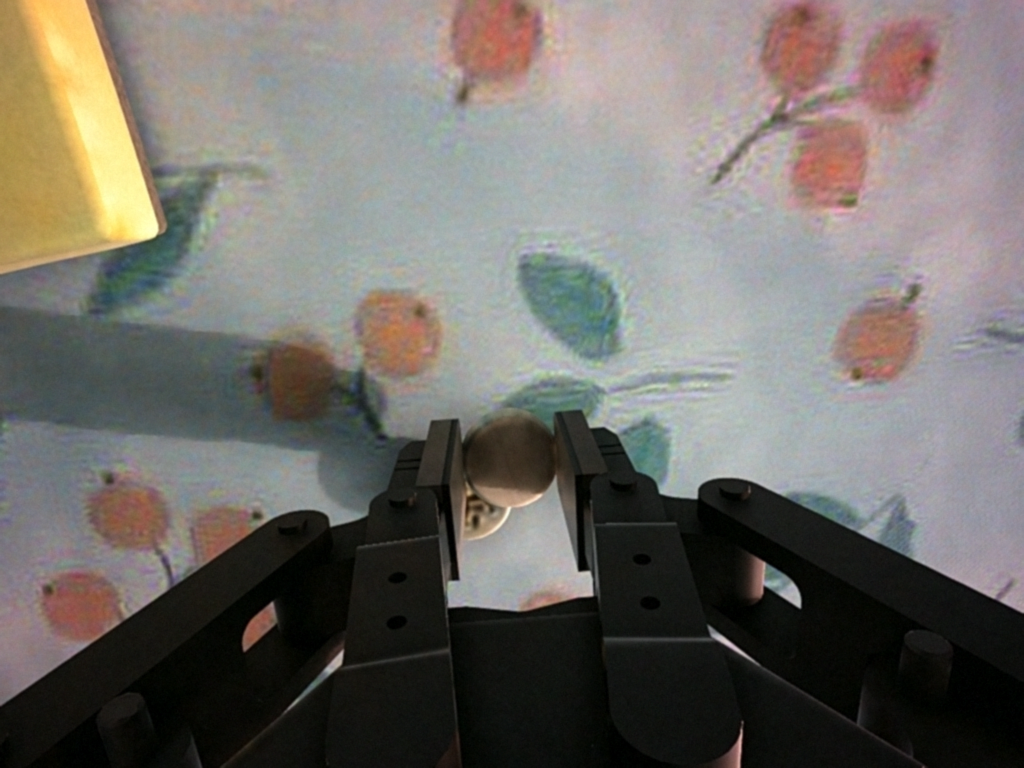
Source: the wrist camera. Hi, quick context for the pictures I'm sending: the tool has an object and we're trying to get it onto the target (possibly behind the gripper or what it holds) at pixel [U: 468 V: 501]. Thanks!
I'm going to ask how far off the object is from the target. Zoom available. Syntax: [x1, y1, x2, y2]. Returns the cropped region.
[340, 270, 680, 610]
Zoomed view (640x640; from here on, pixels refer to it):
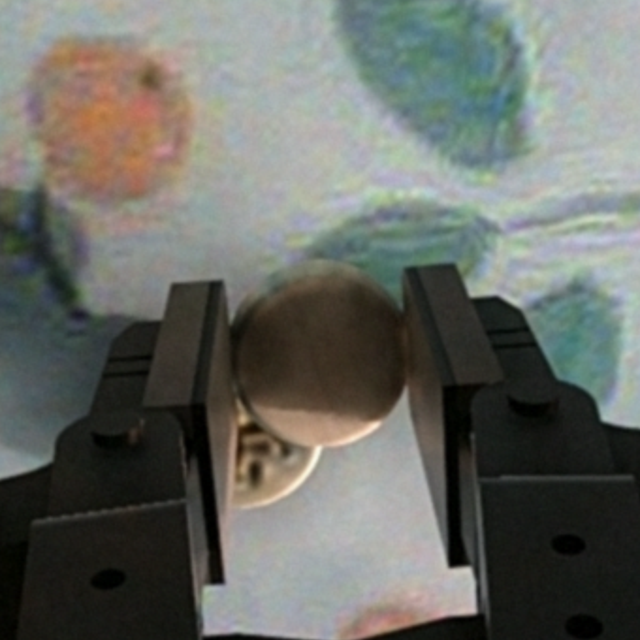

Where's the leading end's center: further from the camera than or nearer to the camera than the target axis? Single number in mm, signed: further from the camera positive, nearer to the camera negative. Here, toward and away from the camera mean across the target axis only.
-13.6

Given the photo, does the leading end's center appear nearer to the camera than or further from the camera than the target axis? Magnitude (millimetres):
13.6 mm nearer

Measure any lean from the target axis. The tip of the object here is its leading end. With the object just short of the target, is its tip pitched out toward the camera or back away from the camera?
Back away from the camera

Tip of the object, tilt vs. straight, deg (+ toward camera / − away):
-5.2°
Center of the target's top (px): [241, 436]
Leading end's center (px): [318, 341]
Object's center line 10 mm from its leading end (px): [319, 362]
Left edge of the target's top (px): [158, 449]
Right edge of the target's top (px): [323, 423]
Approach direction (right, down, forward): [-0.09, -0.25, 0.96]
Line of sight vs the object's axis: 16.1°
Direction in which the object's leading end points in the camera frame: [-0.02, -0.17, 0.98]
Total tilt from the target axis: 6.2°
